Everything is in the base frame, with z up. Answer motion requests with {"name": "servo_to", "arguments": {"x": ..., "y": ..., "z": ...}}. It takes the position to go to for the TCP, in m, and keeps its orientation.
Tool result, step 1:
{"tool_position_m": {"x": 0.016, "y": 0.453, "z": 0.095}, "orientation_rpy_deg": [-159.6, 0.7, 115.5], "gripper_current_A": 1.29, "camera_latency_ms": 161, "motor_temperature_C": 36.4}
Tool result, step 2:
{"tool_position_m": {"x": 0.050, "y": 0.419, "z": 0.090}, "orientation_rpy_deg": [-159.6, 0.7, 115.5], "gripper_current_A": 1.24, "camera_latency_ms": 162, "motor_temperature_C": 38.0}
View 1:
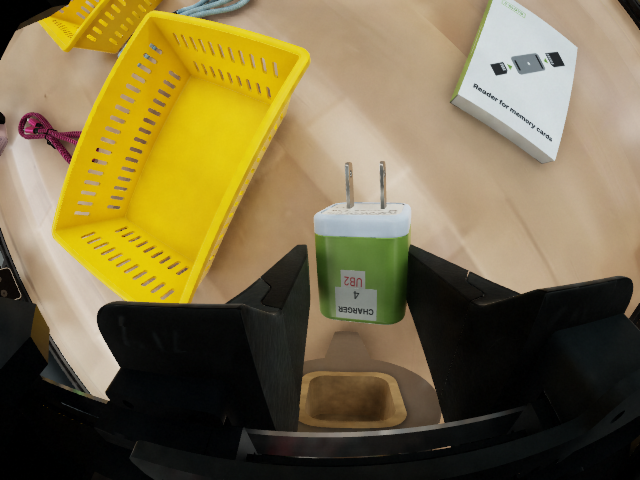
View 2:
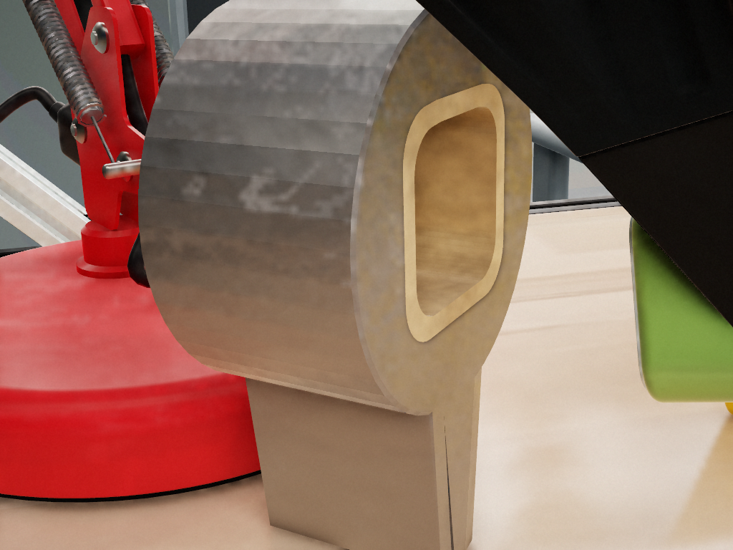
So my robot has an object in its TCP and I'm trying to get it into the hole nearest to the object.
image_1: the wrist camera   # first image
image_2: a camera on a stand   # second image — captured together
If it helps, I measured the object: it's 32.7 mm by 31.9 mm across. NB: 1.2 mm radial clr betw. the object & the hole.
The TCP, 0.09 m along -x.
{"name": "servo_to", "arguments": {"x": -0.040, "y": 0.419, "z": 0.090}}
